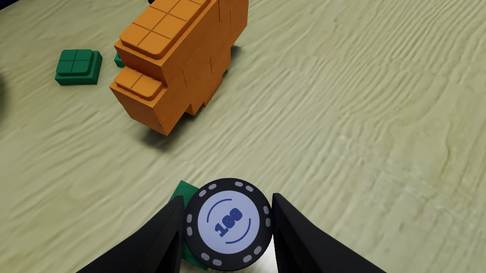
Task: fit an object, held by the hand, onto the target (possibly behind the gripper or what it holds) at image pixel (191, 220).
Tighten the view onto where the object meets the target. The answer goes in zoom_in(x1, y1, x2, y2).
zoom_in(60, 23, 310, 273)
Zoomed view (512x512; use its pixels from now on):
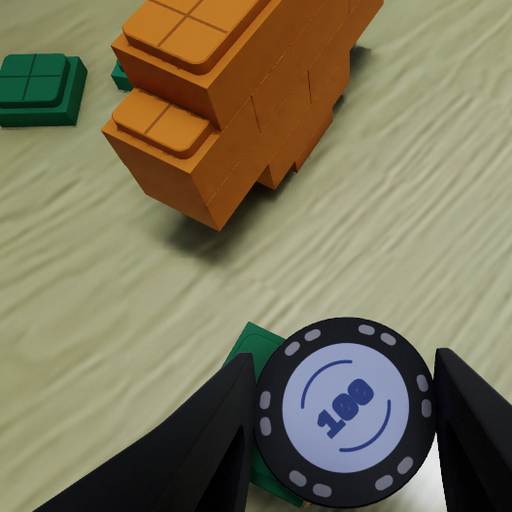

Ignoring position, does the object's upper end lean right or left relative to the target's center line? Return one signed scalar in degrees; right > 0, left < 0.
0

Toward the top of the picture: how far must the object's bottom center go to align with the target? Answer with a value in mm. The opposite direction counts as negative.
+1.1

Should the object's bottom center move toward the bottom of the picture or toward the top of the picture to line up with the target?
up
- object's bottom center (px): (345, 407)
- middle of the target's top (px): (269, 404)
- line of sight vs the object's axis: 12°
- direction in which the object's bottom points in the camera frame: [-0.04, 0.50, 0.86]
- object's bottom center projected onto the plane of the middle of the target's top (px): (345, 410)
